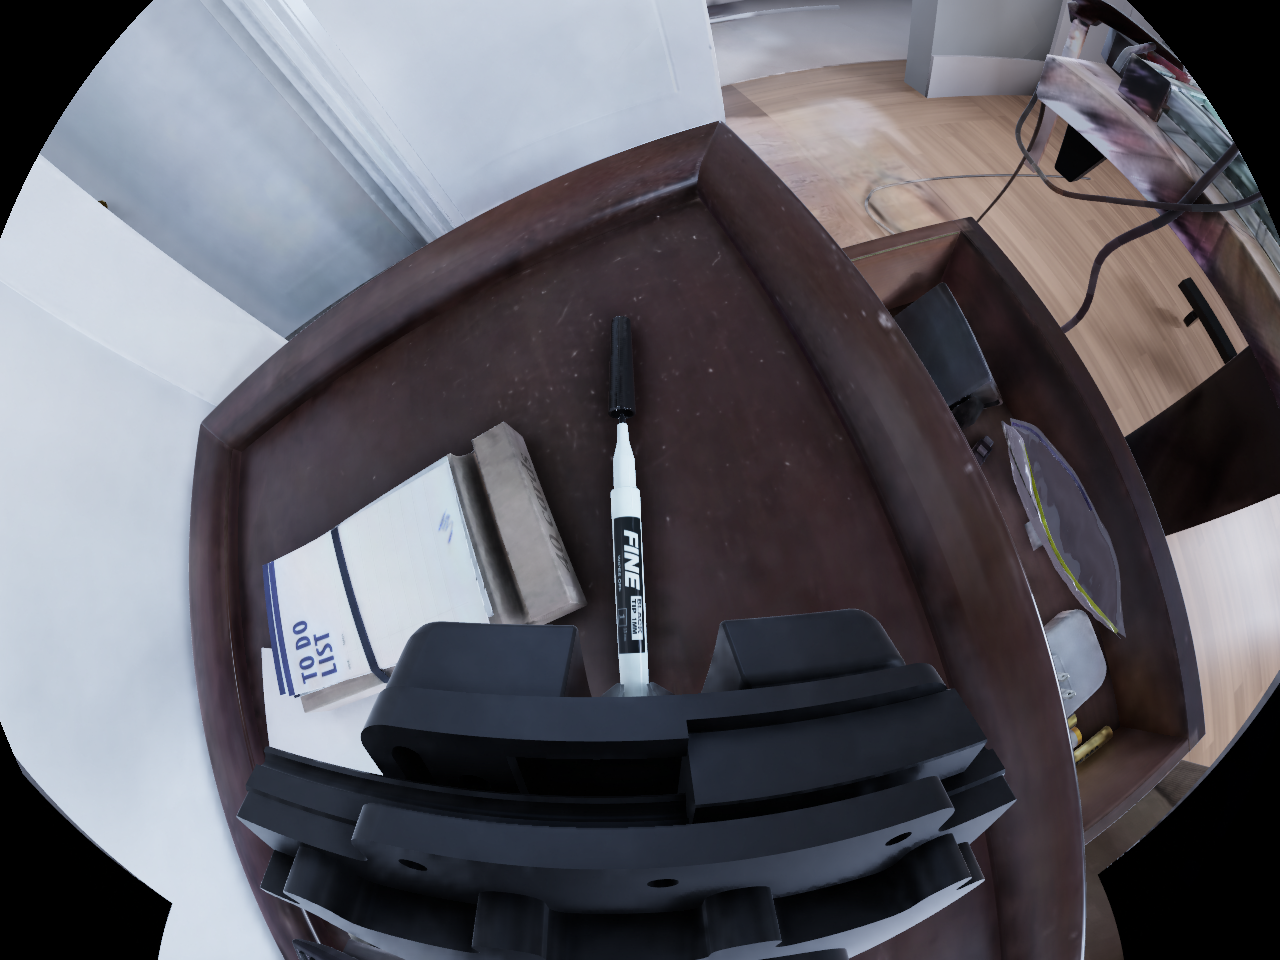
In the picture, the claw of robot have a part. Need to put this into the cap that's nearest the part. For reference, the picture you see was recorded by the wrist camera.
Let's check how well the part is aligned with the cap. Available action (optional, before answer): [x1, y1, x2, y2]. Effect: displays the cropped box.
[570, 380, 670, 480]
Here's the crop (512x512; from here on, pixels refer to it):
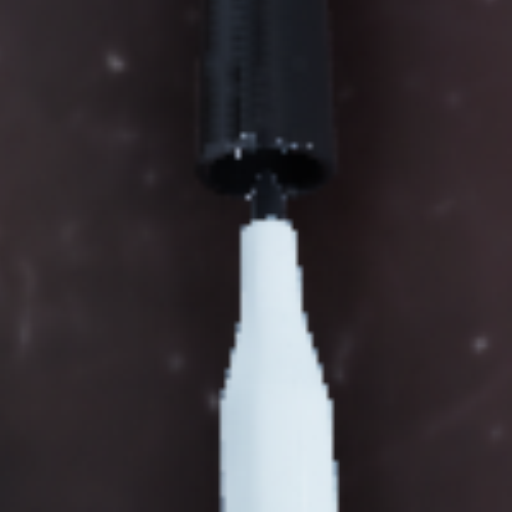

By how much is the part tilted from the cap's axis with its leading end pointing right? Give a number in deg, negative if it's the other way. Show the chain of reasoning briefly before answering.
Leading end at (265, 170)
20 mm back along its center line: (275, 403)
If it were straight, that would be at (269, 411)
The difference has a component of 6.6 px right
At about 13.25 px/mm, that's 6.6 / 13.25 = 0.5 mm
Its tail end leans asin(0.5 / 20) = 1° that way, so its leading end points left
So: -1

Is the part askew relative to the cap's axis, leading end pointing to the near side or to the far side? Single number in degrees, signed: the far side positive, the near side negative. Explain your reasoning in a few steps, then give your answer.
If it were straight, the part would be seen about 65° from end-on
It's seen about 61° from end-on
Its tail end leans 65 - 61 = 4° to the near side, so its leading end points to the far side
So: 4
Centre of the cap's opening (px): (265, 174)
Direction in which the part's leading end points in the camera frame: [-0.05, -0.93, 0.35]
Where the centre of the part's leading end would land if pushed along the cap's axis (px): (265, 164)
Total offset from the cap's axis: 1.9 mm
